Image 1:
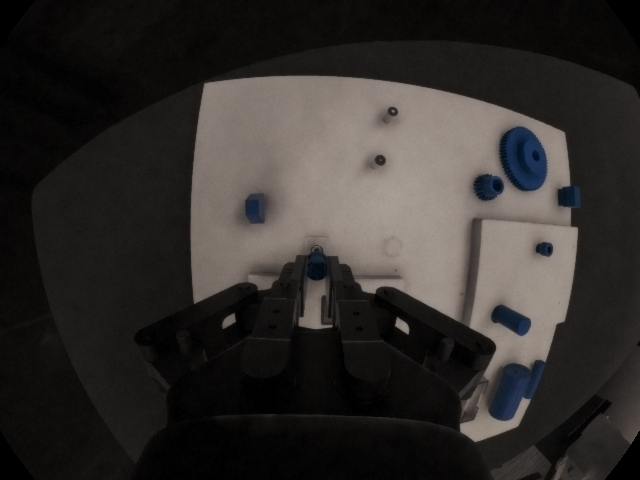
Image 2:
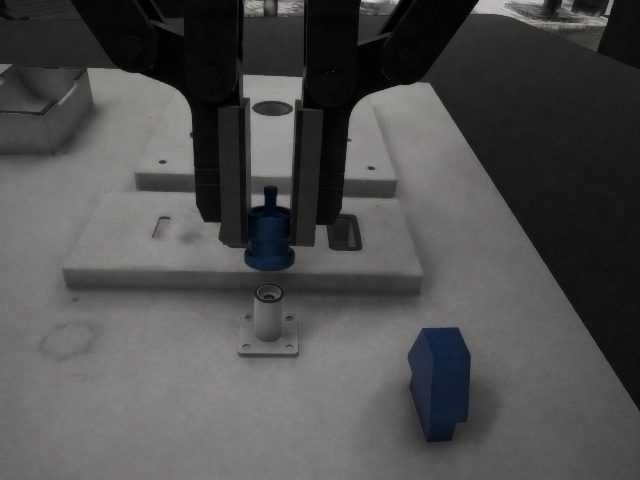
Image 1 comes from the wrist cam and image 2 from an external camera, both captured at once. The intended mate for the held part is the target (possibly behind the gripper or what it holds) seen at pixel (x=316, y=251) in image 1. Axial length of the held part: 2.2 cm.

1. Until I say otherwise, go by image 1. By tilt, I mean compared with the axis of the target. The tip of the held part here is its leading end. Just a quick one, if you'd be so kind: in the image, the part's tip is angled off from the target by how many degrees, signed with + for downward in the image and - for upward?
-14°
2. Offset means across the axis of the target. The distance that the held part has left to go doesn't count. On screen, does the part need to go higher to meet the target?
Yes
